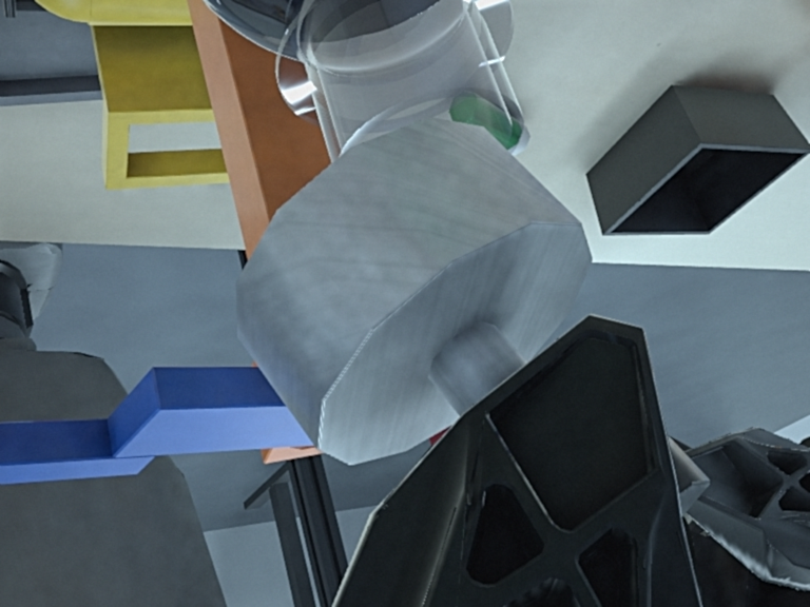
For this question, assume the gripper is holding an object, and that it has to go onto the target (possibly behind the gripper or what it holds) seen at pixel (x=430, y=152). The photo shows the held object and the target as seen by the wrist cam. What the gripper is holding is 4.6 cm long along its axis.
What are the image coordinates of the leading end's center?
(373, 247)
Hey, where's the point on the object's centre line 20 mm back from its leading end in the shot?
(472, 363)
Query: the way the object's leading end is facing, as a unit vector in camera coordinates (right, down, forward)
[-0.58, -0.69, 0.44]
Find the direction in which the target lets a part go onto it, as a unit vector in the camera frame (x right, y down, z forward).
[-0.27, -0.88, 0.40]
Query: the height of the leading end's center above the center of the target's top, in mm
10.4 mm
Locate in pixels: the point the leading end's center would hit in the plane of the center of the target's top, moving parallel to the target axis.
(352, 177)
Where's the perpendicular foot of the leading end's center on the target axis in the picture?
(454, 221)
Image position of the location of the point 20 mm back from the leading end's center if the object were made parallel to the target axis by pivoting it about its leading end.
(418, 396)
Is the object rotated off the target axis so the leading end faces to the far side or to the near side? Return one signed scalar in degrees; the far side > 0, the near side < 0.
4
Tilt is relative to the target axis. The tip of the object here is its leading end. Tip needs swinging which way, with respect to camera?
Toward the camera.
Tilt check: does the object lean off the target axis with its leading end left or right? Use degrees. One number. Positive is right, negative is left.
-21
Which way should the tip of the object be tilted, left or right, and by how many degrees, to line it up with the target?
Right, 21 degrees
